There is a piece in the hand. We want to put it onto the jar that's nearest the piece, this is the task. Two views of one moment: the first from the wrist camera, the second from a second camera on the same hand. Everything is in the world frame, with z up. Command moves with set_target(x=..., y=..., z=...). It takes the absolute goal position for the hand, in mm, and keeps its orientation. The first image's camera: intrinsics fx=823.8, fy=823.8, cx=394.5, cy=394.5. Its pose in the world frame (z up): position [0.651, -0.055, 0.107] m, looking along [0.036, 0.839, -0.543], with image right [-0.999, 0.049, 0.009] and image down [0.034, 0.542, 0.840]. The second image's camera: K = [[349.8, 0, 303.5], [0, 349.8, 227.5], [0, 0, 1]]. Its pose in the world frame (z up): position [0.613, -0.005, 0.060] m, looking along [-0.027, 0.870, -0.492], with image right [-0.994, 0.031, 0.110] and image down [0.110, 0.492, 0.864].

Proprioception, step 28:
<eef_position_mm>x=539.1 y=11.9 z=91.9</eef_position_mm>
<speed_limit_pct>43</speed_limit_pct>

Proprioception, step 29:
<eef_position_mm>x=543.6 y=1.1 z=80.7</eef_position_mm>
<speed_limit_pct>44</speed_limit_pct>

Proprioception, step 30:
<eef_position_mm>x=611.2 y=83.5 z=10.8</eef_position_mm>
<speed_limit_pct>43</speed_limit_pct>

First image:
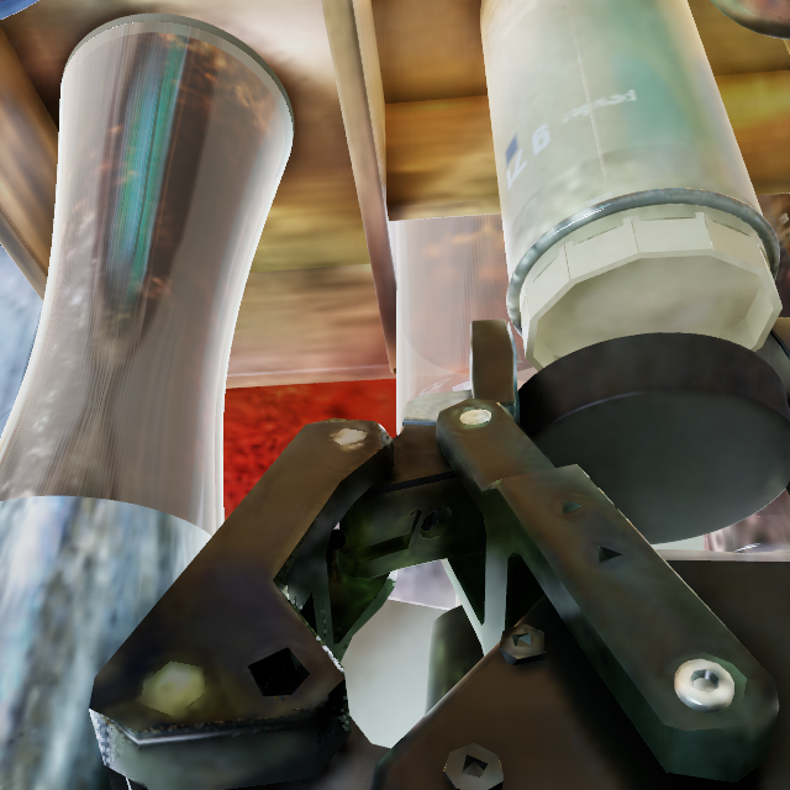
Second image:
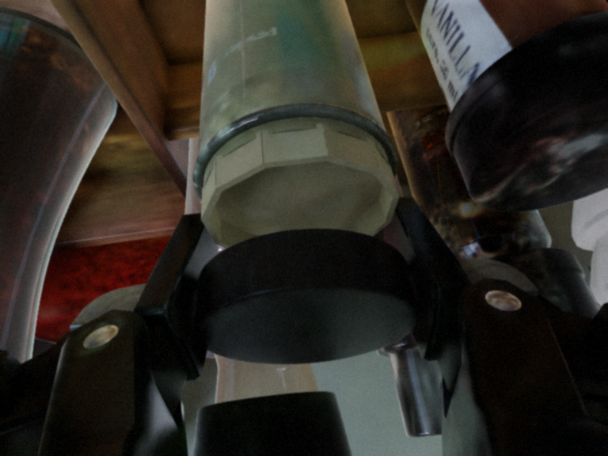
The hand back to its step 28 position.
set_target(x=539.1, y=11.9, z=91.9)
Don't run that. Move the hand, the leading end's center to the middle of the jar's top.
set_target(x=610.1, y=70.6, z=-0.3)
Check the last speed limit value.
43%
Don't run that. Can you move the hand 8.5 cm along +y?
set_target(x=611.2, y=168.5, z=10.8)
